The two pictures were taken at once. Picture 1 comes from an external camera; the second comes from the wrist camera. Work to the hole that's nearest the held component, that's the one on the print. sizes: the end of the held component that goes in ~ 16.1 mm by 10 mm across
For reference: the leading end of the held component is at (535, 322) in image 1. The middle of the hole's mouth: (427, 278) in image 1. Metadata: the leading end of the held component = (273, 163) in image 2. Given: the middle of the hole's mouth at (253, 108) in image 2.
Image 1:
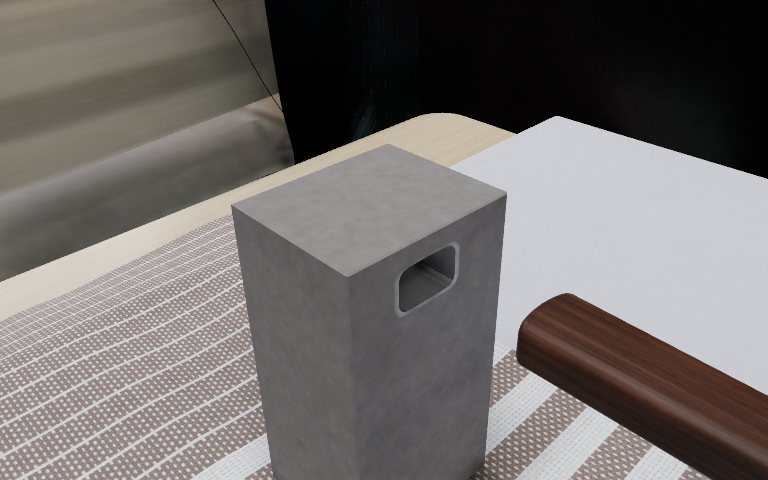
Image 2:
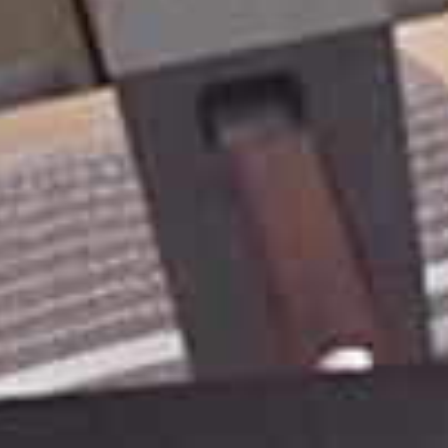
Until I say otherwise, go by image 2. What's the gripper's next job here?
Shift the held component 4.1 mm away from the viewer. Then slide it straight in.
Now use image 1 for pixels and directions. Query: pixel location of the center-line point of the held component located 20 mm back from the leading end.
(633, 377)
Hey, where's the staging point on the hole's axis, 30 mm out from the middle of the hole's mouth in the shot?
(542, 342)
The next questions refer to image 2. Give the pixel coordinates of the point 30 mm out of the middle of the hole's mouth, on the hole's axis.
(282, 191)
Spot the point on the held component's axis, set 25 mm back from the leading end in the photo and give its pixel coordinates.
(300, 246)
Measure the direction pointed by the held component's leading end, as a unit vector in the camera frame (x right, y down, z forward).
[-0.25, -0.62, 0.74]
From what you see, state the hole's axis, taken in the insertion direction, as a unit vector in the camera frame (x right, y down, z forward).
[-0.26, -0.61, 0.75]
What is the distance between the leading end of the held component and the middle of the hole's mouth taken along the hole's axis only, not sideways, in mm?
28.3
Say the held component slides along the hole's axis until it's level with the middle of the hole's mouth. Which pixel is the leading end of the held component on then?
(245, 87)
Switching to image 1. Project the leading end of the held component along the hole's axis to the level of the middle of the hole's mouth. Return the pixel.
(426, 263)
